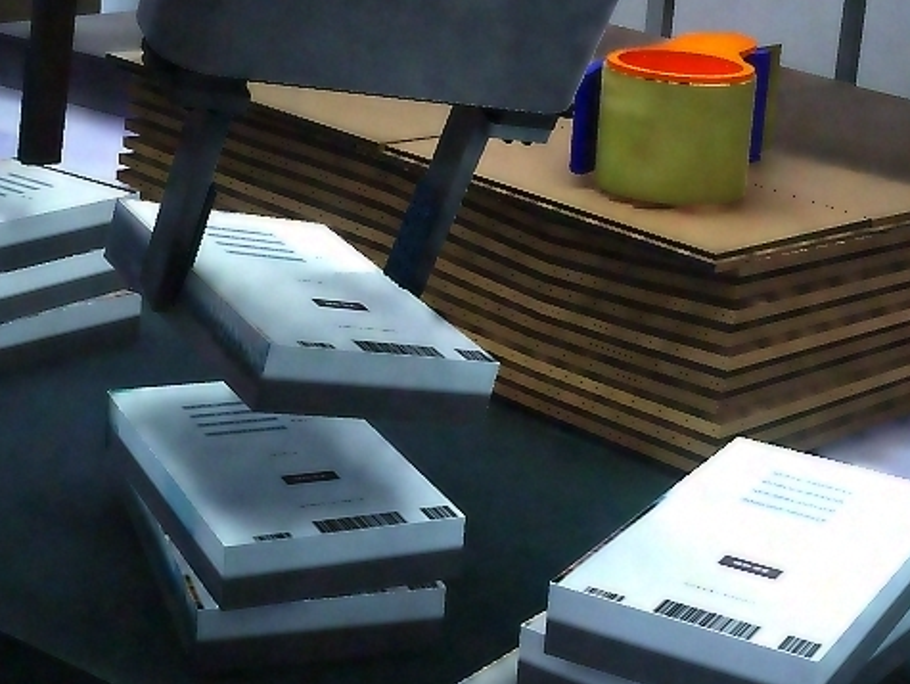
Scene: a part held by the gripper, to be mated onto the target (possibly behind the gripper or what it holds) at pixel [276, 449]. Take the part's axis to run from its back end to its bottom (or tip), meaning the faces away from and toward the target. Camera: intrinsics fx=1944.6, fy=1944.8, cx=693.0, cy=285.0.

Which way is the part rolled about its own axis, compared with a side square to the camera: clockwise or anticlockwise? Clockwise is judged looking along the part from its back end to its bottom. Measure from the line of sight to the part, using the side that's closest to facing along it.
Anticlockwise
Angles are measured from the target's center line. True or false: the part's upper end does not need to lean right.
true
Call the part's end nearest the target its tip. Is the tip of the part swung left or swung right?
It's swung left.
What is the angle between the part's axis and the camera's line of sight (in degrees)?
72.9°
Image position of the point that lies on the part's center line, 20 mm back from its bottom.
[297, 287]
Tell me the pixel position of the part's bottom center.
[284, 337]
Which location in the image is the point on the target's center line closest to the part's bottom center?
[281, 334]
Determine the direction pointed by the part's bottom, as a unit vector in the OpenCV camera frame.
[-0.28, 0.93, 0.22]
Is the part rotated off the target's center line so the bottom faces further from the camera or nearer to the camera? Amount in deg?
Nearer, 1.3°
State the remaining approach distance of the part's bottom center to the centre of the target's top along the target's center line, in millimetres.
46 mm
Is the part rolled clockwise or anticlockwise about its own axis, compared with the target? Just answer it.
Anticlockwise
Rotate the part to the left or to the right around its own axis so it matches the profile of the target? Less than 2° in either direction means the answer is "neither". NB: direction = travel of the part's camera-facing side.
Left
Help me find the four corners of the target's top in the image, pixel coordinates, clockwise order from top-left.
[105, 390], [317, 372], [467, 515], [223, 546]
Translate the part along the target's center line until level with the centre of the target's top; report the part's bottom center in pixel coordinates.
[278, 453]
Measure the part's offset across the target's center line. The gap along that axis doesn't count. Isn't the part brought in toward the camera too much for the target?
Yes
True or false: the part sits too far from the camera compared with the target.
False
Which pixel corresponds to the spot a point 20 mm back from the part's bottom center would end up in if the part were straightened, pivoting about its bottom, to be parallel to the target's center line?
[286, 286]
